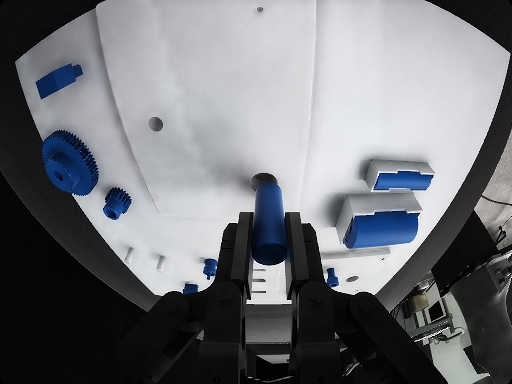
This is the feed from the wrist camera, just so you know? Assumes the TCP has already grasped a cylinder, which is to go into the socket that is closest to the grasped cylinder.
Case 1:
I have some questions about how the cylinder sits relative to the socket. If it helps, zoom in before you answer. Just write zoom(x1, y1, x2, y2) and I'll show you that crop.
zoom(190, 130, 320, 260)
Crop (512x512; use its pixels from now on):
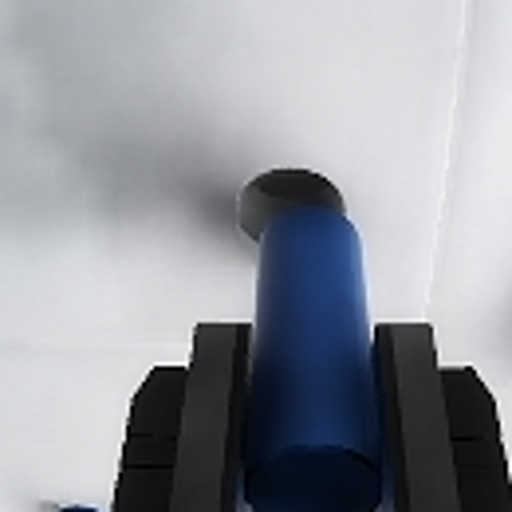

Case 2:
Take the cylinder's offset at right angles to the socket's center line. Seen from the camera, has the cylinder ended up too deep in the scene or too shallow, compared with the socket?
Too deep

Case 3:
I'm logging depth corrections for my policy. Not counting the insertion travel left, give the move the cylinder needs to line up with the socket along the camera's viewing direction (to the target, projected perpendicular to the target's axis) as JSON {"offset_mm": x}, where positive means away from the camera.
{"offset_mm": -4.7}

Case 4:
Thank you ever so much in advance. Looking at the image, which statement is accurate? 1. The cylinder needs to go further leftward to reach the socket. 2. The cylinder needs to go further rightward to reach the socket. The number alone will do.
1

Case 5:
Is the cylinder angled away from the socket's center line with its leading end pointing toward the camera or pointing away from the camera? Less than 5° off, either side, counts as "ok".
away

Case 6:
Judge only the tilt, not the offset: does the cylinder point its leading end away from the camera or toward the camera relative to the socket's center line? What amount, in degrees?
away, 8°

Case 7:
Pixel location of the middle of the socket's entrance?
(290,211)

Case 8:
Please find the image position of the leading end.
(310,247)

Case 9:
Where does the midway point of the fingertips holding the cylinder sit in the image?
(312,412)

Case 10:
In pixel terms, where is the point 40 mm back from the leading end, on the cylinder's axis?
(313,435)

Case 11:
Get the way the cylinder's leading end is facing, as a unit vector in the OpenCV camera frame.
[0.04, -0.56, 0.83]

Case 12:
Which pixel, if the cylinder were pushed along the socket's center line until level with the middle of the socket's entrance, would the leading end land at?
(309,234)

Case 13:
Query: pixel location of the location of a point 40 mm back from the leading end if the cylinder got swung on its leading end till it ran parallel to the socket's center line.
(313,463)
